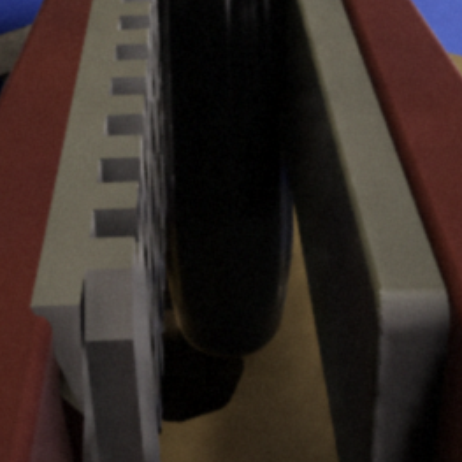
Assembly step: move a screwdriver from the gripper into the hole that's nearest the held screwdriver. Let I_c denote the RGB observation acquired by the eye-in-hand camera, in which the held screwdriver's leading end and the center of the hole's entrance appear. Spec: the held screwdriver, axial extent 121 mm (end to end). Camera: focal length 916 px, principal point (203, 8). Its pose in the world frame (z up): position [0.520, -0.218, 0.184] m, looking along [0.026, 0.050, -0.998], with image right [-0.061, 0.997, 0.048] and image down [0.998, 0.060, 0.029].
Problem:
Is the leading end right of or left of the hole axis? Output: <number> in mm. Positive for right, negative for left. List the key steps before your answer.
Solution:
Leading end at (230, 330), hole at (173, 362)
Gap along the axis ≈ 1.7 mm
Pushed straight in, it lands at (228, 343)
Its miss has a component of 52.4 px right
Scale that way ≈ 10.75 px/mm
Offset = 52.4 / 10.75 = 4.9 mm
Answer: 4.9

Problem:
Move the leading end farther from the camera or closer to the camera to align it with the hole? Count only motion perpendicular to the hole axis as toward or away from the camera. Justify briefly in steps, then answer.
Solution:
Leading end at (230, 330), hole at (173, 362)
Gap along the axis ≈ 1.7 mm
Pushed straight in, it lands at (228, 343)
Its miss has a component of 24.6 px farther from the camera
Scale that way ≈ 8.42 px/mm
Offset = 24.6 / 8.42 = 2.9 mm
Answer: Closer

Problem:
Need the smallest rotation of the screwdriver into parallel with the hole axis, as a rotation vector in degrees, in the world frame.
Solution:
[-3, 4, -6]

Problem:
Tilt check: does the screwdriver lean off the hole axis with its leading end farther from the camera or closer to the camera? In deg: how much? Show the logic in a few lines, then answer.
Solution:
If it were straight, the screwdriver would be seen about 44° from end-on
It's seen about 48° from end-on
Its tail end leans 48 - 44 = 4° farther from the camera, so its leading end points closer to the camera
Answer: Closer, 4°

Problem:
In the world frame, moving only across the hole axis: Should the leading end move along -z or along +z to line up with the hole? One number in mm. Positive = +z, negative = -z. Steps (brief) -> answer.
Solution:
Move right ≈ -4.9 mm, along [0.04, 1.00, 0.09]
Move farther from the camera ≈ -2.9 mm, along [-0.43, 0.10, -0.90]
z: -4.9 × 0.09 + -2.9 × -0.9 = 2.2 mm
Answer: 2.2

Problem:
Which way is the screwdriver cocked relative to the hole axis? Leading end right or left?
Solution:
Right

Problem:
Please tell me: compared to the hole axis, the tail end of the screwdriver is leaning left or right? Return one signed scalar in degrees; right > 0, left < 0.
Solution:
-7

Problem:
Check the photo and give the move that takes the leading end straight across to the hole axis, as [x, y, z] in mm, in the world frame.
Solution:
[1.0, -5.1, 2.2]
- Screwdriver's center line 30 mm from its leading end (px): (222, 39)
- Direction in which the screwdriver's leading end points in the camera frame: [0.03, 0.92, 0.39]
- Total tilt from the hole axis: 7°
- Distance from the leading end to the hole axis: 5.7 mm
